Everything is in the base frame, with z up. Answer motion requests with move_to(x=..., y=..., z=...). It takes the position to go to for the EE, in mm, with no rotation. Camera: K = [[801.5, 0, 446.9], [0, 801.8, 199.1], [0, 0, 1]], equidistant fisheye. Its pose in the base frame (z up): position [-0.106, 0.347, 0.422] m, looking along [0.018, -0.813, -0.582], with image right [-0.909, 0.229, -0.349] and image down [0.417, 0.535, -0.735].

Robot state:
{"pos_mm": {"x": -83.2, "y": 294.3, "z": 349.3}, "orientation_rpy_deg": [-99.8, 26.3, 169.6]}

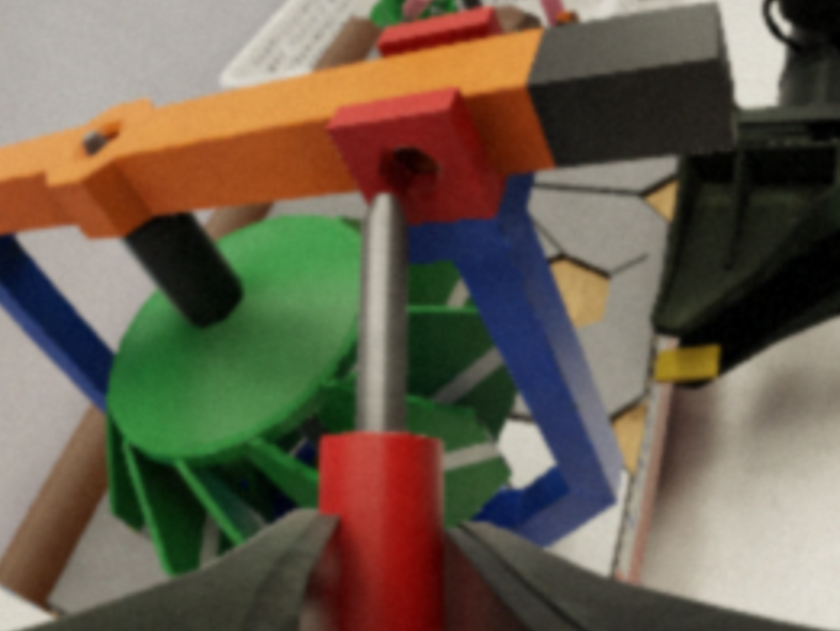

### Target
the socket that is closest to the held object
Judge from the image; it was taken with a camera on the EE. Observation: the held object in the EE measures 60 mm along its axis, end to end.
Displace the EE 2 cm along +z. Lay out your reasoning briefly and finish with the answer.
Now at {"x": -83.2, "y": 294.3, "z": 349.3}
Move by {"x": 0.0, "y": 0.0, "z": 20.0}
x: -83.2 + 0.0 = -83.2
y: 294.3 + 0.0 = 294.3
z: 349.3 + 20.0 = 369.3
=> move_to(x=-83.2, y=294.3, z=369.3)
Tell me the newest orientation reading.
[-99.8, 26.3, 169.6]
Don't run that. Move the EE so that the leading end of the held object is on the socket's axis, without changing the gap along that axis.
move_to(x=-86.2, y=296.0, z=350.9)
